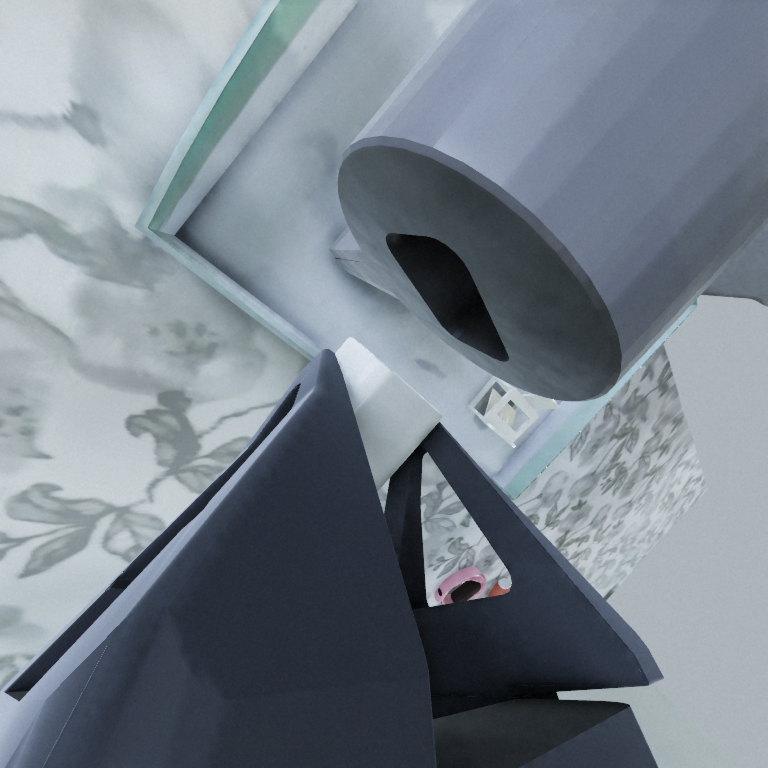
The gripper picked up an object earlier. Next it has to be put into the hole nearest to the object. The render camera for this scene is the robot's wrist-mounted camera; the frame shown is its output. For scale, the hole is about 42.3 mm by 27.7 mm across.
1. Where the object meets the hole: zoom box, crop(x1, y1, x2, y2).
crop(320, 120, 640, 440)
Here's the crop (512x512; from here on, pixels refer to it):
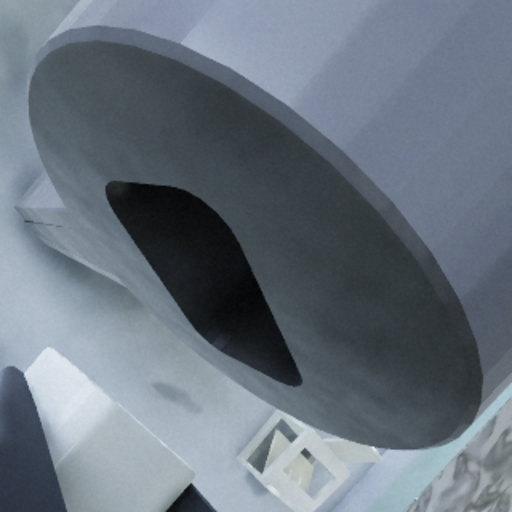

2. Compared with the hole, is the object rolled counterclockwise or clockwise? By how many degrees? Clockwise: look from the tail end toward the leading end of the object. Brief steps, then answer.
Across its leading end, its midline runs from [63, 356] to [173, 453]
Matched to the hole, that would run from [66, 358] to [170, 450]
So it's rolled about 3° counterclockwise
So: counterclockwise, 3°

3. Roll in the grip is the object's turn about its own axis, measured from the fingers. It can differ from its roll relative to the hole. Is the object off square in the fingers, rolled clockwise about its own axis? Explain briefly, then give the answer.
Across its leading end, its midline runs from [63, 356] to [173, 453]
Square in the fingers, that would run from [58, 352] to [180, 458]
So it's rolled about 9° clockwise
So: yes

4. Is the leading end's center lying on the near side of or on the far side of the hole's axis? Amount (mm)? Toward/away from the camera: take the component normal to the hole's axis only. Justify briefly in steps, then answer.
Leading end at [126, 411], hole at [207, 295]
Gap along the axis ≈ 22.6 mm
Pushed straight in, it lands at [196, 333]
Its miss has a component of 35.5 px to the far side
Scale that way ≈ 1.58 px/mm
Offset = 35.5 / 1.58 = 22.5 mm
So: far side, 22.5 mm

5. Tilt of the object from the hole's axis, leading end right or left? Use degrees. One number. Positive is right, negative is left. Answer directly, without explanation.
-1

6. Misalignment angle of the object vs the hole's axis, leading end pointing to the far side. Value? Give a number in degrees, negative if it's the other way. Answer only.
0
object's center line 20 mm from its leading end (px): [66, 480]
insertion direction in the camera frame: [0.66, -0.75, -0.05]
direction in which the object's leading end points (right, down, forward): [0.65, -0.76, -0.04]
